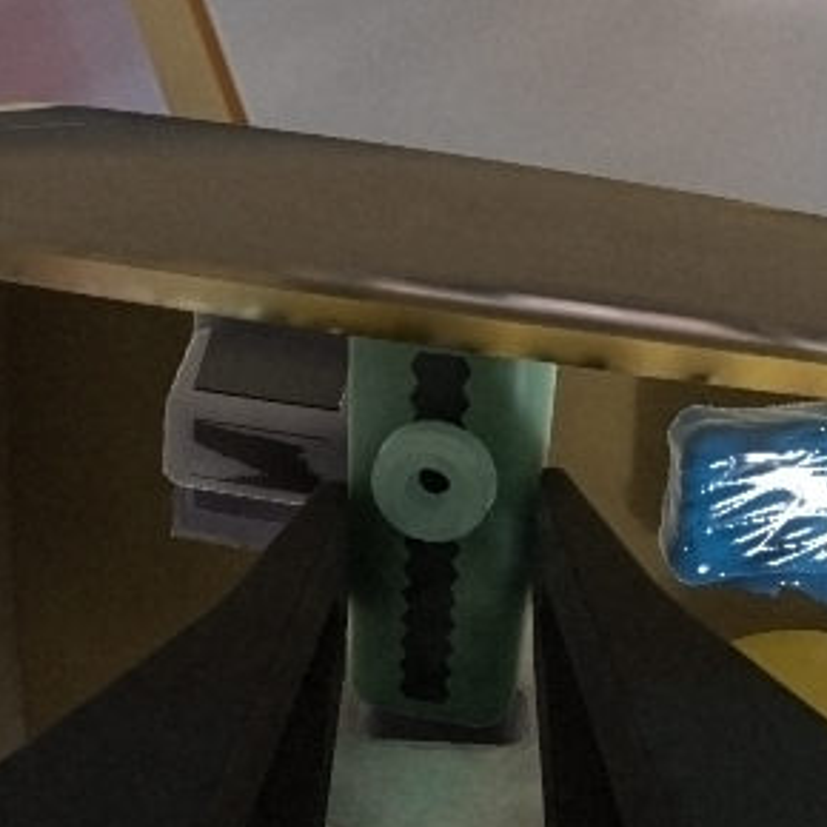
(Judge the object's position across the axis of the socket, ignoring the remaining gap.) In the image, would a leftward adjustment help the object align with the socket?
No

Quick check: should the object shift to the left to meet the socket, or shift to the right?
It should shift to the right.

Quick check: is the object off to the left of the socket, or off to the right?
It's off to the left.

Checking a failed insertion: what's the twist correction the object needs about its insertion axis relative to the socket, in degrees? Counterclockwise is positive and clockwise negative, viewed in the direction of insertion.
12.7°
